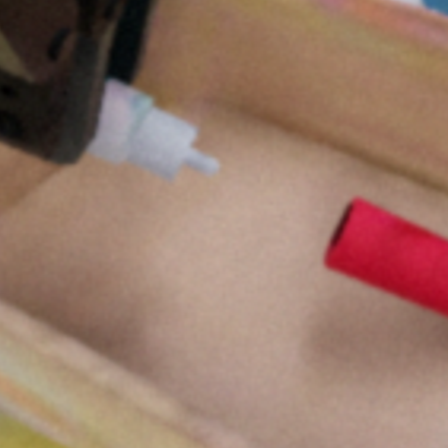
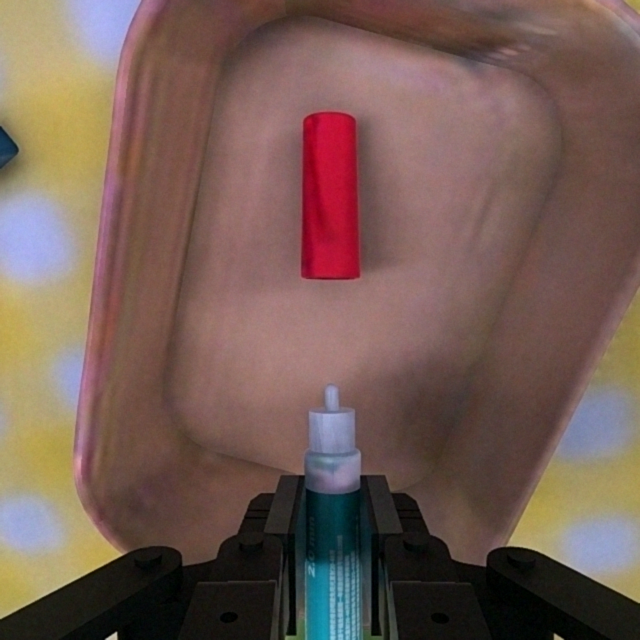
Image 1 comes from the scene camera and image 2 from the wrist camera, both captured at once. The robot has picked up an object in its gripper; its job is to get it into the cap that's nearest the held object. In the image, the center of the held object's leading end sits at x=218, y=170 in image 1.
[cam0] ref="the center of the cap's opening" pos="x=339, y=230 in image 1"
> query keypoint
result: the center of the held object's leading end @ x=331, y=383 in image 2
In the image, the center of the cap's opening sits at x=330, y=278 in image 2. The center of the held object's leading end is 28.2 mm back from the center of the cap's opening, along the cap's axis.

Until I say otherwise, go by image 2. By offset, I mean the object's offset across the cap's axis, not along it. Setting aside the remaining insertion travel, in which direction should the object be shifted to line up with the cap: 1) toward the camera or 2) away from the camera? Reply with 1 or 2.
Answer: 2
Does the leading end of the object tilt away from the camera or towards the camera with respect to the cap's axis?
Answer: away
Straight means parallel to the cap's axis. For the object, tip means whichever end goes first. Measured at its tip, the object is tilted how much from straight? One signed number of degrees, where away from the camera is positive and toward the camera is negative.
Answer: +2°
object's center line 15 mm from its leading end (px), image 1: x=151, y=138
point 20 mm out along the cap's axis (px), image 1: x=252, y=191
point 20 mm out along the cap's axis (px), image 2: x=330, y=352
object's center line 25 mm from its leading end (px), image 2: x=332, y=476
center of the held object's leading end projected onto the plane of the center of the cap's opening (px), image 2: x=331, y=277
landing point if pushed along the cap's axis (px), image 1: x=342, y=227
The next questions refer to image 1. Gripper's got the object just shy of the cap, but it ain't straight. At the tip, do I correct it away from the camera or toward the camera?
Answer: Toward
